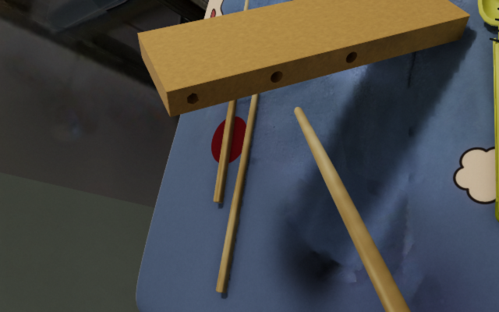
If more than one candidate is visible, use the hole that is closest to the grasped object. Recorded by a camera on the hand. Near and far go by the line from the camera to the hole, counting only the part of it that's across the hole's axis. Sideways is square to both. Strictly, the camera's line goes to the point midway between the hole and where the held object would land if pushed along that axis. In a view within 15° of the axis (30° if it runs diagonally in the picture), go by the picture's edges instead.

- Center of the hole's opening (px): [276, 76]
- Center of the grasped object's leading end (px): [297, 109]
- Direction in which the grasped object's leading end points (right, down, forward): [-0.17, -0.59, 0.79]
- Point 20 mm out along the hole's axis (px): [294, 99]
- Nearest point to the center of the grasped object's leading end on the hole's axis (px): [304, 112]
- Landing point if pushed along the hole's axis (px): [269, 73]
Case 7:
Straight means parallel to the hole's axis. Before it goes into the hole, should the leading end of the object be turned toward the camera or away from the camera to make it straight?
toward
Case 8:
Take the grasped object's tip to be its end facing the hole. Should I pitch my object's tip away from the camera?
No.
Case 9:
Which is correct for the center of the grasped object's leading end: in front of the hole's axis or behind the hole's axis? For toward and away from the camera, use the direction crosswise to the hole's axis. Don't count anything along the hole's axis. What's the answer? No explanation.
In front
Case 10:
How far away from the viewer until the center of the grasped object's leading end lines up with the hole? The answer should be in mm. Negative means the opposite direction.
5.0
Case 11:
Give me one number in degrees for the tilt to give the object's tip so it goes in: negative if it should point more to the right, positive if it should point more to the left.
+6°
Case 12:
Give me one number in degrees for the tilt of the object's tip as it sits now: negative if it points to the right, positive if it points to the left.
-6°
